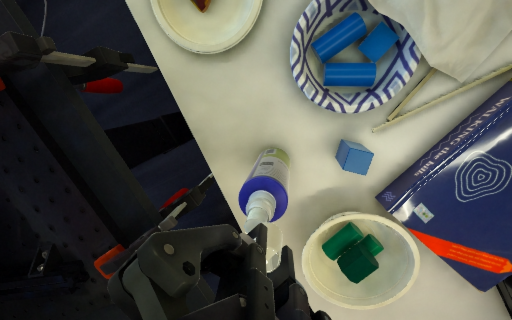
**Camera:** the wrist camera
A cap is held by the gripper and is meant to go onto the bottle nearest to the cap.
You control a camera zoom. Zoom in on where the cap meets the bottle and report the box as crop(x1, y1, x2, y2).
crop(220, 190, 320, 290)
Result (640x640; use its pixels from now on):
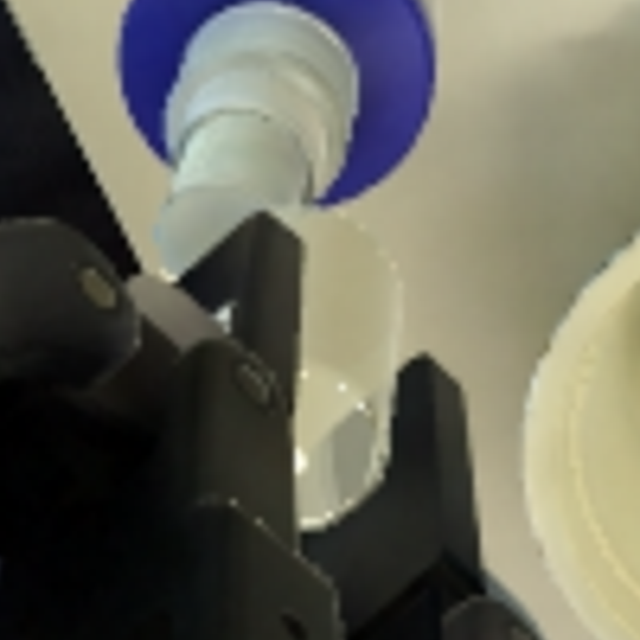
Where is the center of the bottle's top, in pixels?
[221, 244]
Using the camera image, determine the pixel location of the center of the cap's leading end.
[304, 294]
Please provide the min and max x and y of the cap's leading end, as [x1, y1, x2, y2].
[208, 205, 401, 381]
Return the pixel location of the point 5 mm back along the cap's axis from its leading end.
[302, 315]
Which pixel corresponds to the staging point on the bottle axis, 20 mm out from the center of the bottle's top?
[194, 337]
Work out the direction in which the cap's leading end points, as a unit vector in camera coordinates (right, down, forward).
[0.11, -0.22, 0.97]
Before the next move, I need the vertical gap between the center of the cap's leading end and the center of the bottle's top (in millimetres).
2.0
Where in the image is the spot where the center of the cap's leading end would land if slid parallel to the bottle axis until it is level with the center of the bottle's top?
[306, 285]
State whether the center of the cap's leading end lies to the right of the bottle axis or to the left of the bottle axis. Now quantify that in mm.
11.7 mm right
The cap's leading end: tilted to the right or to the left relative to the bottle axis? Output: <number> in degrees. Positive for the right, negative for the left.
-2
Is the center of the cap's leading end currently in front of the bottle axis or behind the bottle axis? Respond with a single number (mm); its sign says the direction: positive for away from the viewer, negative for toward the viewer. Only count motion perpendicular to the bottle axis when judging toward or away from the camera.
2.7
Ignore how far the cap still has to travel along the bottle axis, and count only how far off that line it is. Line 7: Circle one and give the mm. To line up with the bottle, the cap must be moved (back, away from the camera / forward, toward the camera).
Forward, toward the camera, 2.7 mm
